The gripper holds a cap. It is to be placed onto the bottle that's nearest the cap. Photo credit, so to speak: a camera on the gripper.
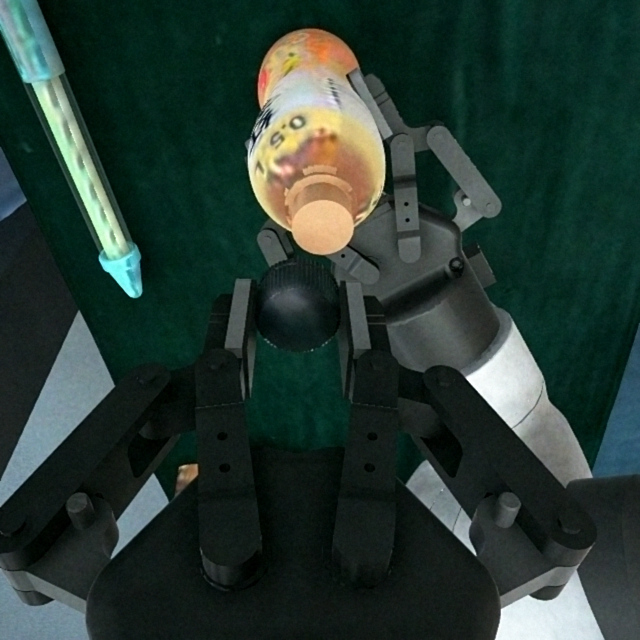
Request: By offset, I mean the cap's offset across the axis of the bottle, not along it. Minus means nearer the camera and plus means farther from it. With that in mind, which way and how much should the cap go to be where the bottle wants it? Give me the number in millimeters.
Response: -7.0 mm
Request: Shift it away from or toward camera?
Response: Toward
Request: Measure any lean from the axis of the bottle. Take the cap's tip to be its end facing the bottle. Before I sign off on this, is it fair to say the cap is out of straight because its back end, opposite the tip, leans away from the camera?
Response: No
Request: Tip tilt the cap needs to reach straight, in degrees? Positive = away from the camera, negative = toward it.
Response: -4.2°
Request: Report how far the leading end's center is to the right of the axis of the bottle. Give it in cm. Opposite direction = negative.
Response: -1.06
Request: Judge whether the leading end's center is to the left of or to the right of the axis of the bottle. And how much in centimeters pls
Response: Left, 1.06 cm
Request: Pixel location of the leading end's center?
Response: (298, 294)
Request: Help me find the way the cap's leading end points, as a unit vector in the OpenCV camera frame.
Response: [-0.03, -0.58, 0.82]
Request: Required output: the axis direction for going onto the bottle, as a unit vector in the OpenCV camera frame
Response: [-0.04, -0.64, 0.77]
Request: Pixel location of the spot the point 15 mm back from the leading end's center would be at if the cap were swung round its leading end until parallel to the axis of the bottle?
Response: (298, 320)
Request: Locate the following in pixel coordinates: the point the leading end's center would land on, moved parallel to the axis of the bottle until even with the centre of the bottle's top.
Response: (297, 244)
